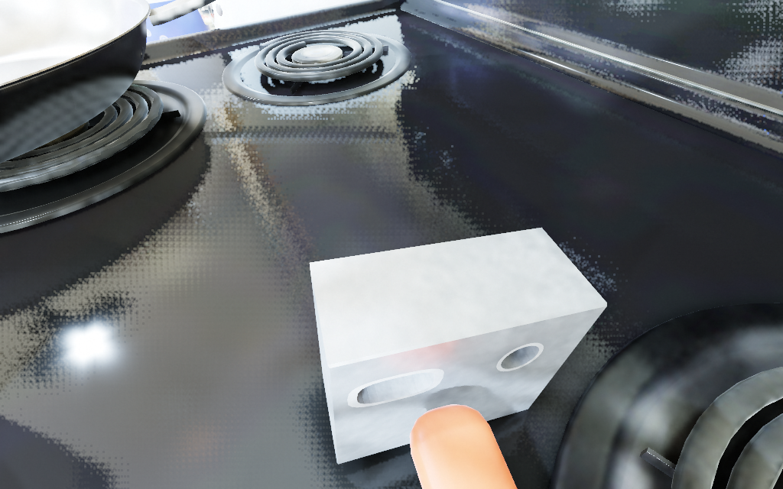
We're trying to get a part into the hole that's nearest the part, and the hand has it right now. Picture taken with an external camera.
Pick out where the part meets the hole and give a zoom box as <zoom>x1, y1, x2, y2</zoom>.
<zoom>260, 229, 520, 489</zoom>
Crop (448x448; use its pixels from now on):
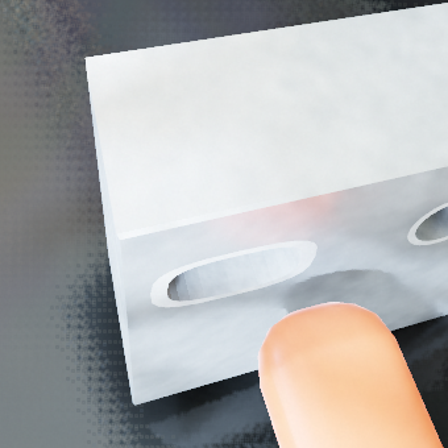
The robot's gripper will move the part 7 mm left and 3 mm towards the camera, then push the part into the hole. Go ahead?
Yes. It's already straight, so go ahead.
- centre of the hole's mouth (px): (235, 274)
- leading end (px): (310, 313)
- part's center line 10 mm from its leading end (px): (342, 399)
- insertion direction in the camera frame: [-0.28, -0.67, 0.69]
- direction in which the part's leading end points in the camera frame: [-0.28, -0.66, 0.70]
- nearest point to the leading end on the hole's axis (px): (251, 326)
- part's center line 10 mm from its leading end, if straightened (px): (342, 400)
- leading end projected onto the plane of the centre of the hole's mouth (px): (291, 263)
